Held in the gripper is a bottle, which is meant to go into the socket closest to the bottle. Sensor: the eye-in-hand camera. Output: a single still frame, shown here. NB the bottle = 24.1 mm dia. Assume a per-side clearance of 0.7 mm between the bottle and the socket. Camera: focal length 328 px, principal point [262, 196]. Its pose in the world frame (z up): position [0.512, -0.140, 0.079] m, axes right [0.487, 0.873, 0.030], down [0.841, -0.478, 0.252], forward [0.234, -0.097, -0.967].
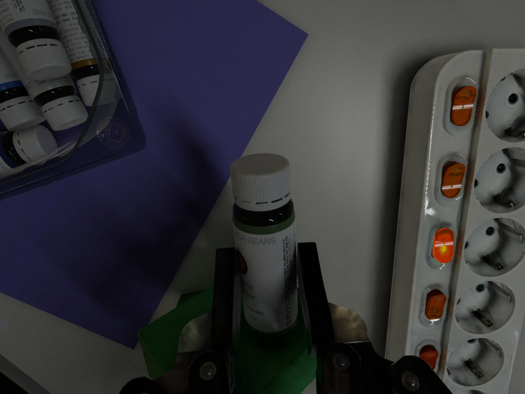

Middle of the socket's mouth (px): [272, 324]
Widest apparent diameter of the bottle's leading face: 49 px
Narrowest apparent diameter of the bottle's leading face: 39 px
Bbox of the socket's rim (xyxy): [245, 303, 298, 348]
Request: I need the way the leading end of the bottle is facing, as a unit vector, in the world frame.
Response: [0.88, -0.41, -0.23]
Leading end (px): [271, 321]
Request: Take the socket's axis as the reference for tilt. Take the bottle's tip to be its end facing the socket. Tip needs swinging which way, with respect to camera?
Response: Away from the camera.
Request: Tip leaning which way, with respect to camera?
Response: Toward the camera.
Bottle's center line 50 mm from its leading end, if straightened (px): [276, 234]
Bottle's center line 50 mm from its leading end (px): [265, 231]
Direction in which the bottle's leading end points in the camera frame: [0.07, 0.88, 0.47]
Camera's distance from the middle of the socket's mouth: 16.8 cm
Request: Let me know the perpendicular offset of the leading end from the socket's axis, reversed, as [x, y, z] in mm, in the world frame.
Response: [-0.2, 0.6, -1.7]
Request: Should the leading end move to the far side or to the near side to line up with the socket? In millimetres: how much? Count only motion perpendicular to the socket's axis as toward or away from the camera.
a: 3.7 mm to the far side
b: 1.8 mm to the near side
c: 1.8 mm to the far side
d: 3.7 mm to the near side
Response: c
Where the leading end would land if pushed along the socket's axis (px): [271, 327]
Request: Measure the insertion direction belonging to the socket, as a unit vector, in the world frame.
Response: [0.83, -0.48, -0.28]
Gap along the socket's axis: 4.7 mm
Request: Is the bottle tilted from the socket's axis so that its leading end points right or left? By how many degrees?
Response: Right, 5°
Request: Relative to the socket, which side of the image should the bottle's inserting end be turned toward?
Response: Left
